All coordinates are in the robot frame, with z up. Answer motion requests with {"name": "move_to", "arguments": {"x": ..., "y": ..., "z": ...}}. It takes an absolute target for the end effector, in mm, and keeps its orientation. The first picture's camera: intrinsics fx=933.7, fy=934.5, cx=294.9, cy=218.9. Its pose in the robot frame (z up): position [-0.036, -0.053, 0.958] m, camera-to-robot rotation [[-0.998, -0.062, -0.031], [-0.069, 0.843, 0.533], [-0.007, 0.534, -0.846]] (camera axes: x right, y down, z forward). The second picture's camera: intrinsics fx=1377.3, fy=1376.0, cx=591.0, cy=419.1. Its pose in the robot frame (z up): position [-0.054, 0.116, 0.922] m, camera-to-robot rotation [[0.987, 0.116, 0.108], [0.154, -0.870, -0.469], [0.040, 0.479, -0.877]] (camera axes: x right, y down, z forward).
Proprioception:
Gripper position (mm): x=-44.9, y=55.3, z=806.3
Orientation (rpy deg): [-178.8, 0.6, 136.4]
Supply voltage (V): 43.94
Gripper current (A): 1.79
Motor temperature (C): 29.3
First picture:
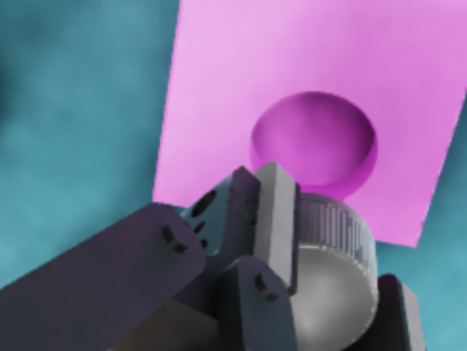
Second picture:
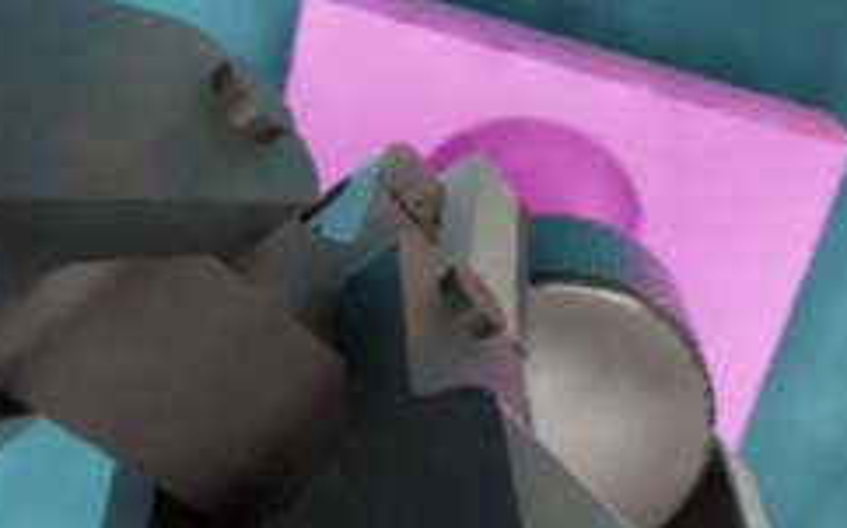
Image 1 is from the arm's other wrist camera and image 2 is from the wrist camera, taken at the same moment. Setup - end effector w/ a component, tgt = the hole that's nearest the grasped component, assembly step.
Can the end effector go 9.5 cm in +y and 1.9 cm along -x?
{"name": "move_to", "arguments": {"x": -63.9, "y": 150.3, "z": 806.3}}
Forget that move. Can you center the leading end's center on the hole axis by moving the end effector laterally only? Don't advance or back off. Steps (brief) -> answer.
Now at x=-44.9, y=55.3, z=806.3
Move by x=-2.3, y=-3.0, z=0.0
x: -44.9 - 2.3 = -47.2
y: 55.3 - 3.0 = 52.3
z: 806.3 + 0.0 = 806.3
Answer: {"name": "move_to", "arguments": {"x": -47.2, "y": 52.3, "z": 806.3}}
